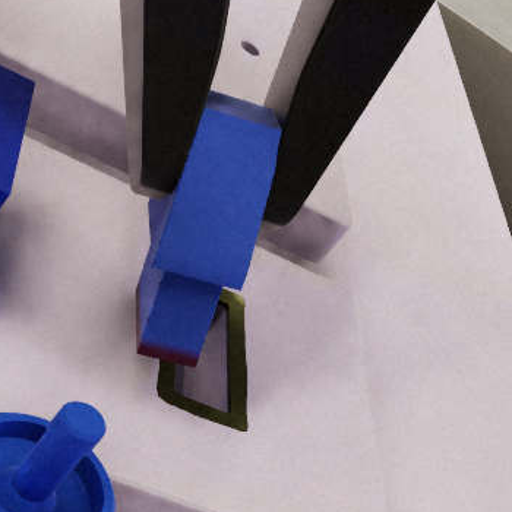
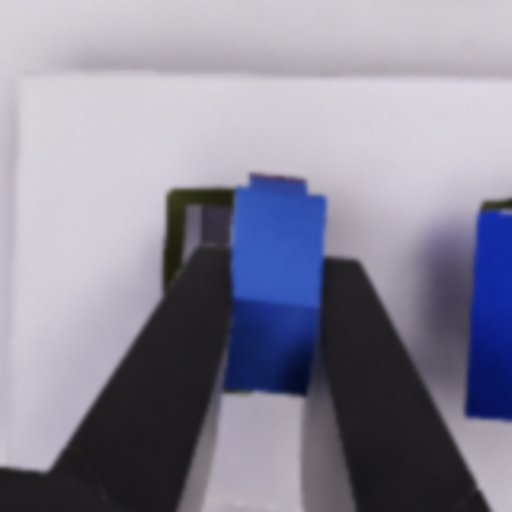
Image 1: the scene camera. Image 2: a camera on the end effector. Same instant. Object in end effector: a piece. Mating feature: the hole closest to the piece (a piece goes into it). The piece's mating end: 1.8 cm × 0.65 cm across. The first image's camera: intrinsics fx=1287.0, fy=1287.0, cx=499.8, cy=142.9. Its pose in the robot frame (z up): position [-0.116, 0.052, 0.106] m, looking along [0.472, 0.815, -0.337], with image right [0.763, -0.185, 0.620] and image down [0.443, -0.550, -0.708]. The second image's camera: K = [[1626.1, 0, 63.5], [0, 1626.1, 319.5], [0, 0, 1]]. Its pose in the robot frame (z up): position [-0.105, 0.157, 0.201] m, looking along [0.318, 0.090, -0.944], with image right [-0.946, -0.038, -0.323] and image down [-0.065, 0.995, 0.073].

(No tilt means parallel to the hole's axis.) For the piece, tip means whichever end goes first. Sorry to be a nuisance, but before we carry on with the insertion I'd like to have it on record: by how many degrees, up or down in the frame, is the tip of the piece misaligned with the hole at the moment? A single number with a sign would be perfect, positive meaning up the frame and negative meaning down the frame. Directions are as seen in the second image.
+19°

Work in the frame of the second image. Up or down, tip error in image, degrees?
Up 19°

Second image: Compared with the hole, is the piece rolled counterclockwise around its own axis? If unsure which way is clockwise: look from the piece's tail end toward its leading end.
No

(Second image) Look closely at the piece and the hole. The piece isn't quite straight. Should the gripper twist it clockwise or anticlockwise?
anticlockwise

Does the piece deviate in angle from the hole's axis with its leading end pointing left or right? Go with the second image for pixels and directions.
Left

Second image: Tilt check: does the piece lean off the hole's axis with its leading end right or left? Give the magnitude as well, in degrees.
Left, 11°

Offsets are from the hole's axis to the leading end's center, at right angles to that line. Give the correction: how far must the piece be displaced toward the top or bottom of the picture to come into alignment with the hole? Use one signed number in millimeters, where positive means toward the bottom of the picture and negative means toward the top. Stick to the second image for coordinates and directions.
+4.6 mm

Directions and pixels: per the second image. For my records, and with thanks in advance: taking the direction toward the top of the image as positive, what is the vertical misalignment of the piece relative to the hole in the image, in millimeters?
+4.6 mm

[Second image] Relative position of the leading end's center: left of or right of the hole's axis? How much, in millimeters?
Right, 7.7 mm

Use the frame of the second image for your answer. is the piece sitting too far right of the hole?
yes
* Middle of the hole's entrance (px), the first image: (203, 345)
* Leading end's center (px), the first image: (163, 327)
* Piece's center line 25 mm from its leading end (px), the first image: (237, 119)
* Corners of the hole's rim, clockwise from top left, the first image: (176, 280), (229, 304), (231, 415), (173, 392)
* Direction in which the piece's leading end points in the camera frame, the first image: [-0.36, 0.92, 0.16]
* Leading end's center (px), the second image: (269, 251)
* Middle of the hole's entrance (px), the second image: (211, 288)
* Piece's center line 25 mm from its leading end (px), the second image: (270, 341)
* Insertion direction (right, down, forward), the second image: [0.32, -0.07, 0.94]
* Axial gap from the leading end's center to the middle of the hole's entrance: 3.9 mm
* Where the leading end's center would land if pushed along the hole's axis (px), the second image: (276, 250)
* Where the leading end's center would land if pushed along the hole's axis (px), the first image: (145, 350)

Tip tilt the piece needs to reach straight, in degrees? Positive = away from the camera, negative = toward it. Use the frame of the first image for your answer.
+12°
